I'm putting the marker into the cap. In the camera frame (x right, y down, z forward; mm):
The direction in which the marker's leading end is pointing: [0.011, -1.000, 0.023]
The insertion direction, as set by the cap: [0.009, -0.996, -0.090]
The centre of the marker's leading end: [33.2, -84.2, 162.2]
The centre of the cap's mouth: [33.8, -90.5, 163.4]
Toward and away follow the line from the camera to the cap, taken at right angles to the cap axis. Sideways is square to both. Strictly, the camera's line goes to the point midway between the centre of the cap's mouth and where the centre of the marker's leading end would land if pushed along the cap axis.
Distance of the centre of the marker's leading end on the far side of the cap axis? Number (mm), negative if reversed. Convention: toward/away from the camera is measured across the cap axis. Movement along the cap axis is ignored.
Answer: -2
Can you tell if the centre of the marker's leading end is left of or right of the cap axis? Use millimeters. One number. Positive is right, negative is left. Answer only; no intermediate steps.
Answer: 0
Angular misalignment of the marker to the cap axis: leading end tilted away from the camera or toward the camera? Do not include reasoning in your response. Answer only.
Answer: Away
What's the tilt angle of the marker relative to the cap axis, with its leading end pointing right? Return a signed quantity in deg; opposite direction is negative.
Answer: -1
